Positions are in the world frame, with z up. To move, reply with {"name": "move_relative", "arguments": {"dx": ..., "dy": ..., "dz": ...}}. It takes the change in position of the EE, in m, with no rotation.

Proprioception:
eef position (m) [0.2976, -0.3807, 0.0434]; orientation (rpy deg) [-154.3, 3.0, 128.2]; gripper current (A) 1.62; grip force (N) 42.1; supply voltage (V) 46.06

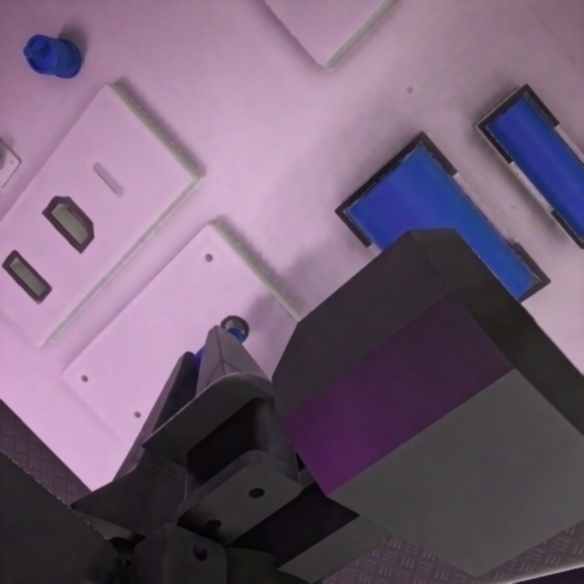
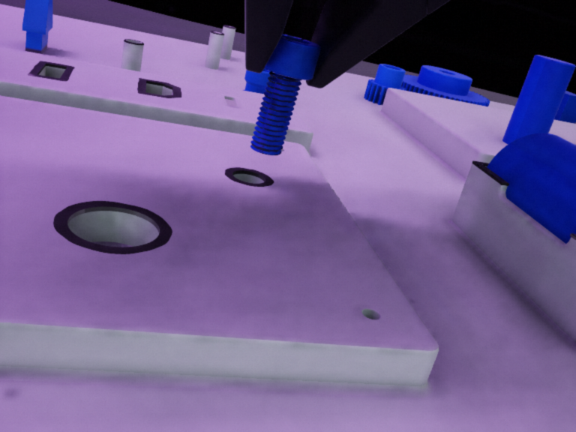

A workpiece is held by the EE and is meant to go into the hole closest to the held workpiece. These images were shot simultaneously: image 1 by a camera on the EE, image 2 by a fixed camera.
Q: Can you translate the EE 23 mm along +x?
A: {"name": "move_relative", "arguments": {"dx": 0.0230, "dy": 0.0000, "dz": 0.0000}}
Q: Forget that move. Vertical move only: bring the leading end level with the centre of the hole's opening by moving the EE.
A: {"name": "move_relative", "arguments": {"dx": 0.0000, "dy": 0.0000, "dz": -0.0085}}
